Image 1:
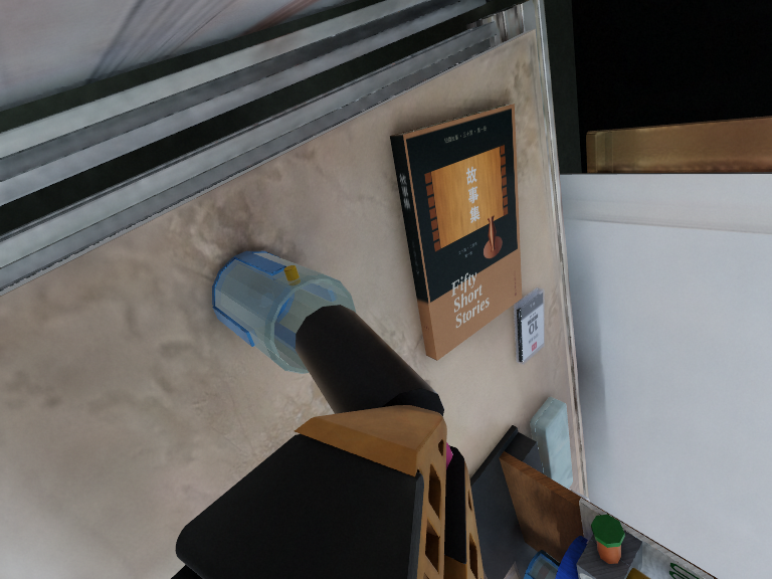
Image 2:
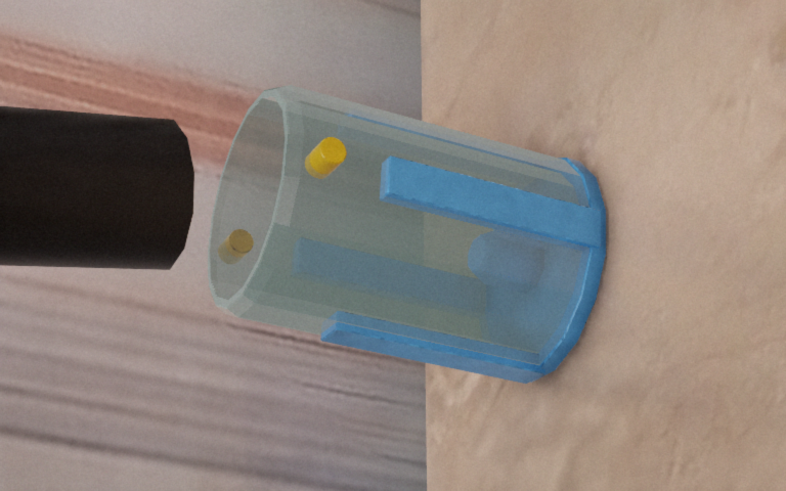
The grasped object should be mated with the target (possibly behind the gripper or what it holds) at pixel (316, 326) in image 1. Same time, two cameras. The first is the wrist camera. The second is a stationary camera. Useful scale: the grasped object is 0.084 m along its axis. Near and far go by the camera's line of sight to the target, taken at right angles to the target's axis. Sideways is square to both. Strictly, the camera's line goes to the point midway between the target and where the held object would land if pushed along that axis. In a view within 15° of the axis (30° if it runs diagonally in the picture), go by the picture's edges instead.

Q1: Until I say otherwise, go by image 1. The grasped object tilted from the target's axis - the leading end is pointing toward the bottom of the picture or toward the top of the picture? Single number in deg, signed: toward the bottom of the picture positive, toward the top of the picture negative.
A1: -12
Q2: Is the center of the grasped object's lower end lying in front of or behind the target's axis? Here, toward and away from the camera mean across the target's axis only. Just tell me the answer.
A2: in front
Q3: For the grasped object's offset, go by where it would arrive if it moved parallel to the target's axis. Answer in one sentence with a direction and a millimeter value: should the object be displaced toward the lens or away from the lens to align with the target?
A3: It should be displaced 3.4 mm away from the lens.
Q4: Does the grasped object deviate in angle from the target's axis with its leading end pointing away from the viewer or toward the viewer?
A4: away
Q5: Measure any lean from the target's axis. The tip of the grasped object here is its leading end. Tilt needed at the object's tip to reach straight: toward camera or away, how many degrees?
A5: Toward, 4°
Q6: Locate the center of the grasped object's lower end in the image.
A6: (328, 336)
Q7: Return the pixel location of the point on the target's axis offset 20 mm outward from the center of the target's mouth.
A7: (338, 338)
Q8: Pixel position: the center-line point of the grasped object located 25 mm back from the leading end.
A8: (351, 364)
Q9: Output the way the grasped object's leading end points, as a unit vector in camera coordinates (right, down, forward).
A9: [-0.48, -0.37, 0.80]
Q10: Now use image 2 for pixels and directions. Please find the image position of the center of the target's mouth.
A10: (245, 197)
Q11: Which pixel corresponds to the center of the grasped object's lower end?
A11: (165, 195)
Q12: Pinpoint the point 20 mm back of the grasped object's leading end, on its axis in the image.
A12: (75, 190)
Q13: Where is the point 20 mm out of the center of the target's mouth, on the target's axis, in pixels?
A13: (157, 176)
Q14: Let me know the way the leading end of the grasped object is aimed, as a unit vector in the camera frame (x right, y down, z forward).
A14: [0.87, 0.03, 0.50]
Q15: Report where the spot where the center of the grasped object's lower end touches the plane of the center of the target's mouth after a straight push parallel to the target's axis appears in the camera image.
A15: (241, 213)
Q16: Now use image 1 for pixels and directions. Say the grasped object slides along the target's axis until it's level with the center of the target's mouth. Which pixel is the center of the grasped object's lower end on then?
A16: (310, 325)
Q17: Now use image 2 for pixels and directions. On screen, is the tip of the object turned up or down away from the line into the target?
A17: up
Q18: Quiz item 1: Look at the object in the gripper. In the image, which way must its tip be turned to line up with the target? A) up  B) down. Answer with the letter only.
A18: B
